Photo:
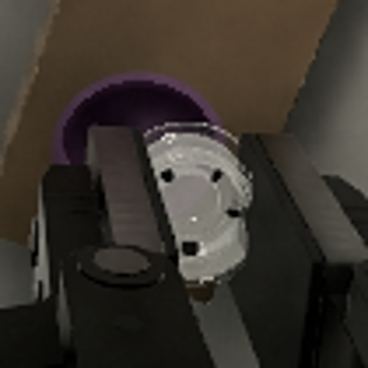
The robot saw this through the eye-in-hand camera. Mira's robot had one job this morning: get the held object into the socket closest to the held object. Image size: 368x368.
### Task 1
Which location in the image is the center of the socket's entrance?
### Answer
[138, 153]

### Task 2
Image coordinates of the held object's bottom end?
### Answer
[185, 188]

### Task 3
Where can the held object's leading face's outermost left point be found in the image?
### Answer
[114, 196]

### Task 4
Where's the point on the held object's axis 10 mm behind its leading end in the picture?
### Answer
[192, 214]

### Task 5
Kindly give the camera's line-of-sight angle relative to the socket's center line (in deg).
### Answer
25

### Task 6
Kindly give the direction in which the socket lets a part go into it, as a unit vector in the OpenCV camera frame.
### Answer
[0.09, -0.30, 0.95]

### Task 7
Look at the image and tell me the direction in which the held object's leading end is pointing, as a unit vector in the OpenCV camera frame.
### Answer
[0.09, -0.19, 0.98]

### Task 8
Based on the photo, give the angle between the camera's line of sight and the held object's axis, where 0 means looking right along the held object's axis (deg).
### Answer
20

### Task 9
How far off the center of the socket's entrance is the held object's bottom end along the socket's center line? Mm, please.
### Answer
1.8 mm

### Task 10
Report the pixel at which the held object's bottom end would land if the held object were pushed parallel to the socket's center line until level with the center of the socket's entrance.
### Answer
[184, 182]

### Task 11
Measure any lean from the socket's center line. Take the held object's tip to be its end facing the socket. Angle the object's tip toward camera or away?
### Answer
toward

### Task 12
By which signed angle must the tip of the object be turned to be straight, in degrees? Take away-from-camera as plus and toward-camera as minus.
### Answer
-6°

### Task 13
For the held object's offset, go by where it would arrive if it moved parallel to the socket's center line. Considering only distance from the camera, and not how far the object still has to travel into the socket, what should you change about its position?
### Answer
Move it closer to the camera

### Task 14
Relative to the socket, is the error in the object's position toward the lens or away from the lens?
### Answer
Away from the lens
